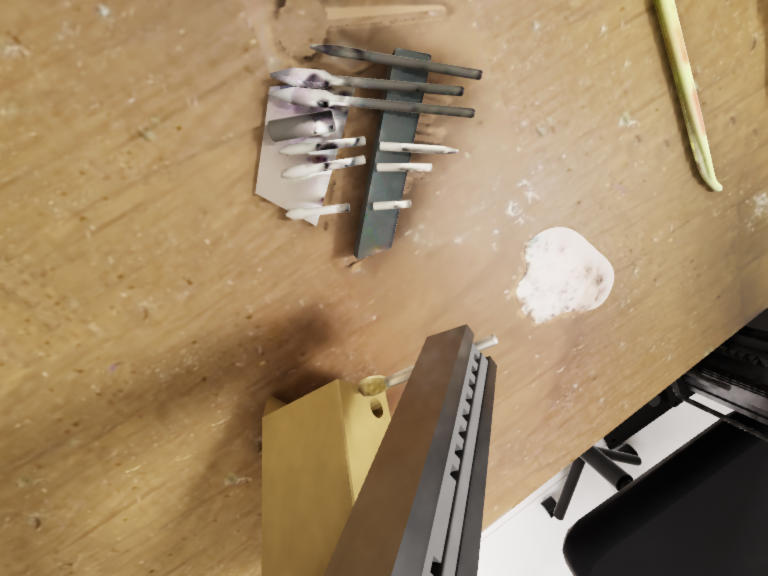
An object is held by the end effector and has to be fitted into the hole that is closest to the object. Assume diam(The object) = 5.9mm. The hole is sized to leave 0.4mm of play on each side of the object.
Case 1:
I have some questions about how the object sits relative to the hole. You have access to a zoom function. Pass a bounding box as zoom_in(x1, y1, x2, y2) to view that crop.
zoom_in(320, 330, 450, 460)
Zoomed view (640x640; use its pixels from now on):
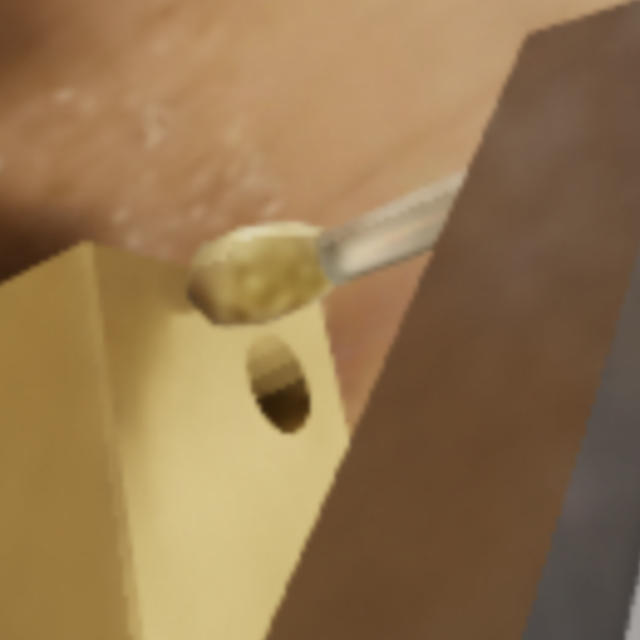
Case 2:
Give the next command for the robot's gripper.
Swing the object's tail end 2.9° up in the image and 3.9° away from the camera, pivoting on its leading end. Move the object 7.0 mm down in the image and 7.2 mm away from the camera. Then guide it straight in.
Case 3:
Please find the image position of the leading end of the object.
(199, 295)
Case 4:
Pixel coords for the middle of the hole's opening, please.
(279, 382)
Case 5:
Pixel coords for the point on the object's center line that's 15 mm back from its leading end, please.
(386, 220)
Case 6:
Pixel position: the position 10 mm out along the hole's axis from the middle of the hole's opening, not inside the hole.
(400, 329)
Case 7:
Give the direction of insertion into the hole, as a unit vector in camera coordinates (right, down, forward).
[-0.78, 0.48, 0.39]
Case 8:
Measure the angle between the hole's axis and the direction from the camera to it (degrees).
56.7°
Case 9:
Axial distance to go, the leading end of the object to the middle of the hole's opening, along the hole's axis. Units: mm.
1.6 mm
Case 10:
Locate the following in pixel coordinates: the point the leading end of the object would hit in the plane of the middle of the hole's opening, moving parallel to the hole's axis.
(180, 305)
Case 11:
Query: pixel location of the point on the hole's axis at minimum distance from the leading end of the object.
(298, 374)
